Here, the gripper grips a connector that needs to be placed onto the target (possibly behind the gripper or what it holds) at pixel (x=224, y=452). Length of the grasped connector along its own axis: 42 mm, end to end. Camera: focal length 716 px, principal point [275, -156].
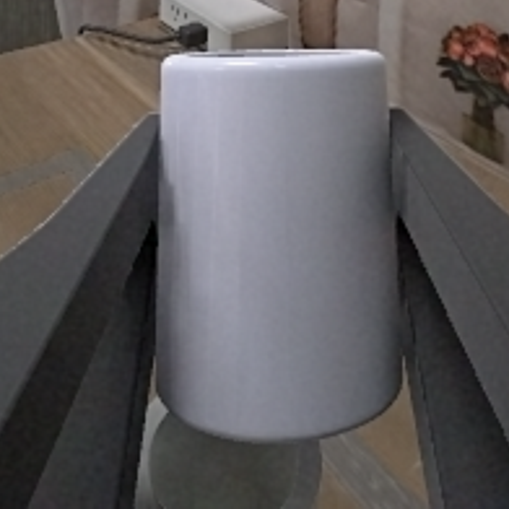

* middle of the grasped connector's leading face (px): [279, 378]
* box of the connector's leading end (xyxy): [154, 328, 403, 447]
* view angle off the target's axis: 41°
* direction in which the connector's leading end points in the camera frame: [0.02, 0.97, -0.25]
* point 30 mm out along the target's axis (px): [232, 248]
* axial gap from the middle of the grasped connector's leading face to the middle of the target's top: 8.5 mm
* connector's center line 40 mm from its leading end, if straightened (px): [292, 101]
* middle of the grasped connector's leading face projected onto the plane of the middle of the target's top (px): [276, 432]

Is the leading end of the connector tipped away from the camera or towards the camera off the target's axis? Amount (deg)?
towards, 23°

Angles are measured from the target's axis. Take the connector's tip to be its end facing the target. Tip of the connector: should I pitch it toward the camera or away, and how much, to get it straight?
Away, 23°

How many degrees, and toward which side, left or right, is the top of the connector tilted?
3 degrees, left

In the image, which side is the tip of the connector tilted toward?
Right

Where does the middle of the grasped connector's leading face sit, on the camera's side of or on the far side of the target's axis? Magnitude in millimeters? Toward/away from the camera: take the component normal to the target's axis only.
far side, 3.0 mm
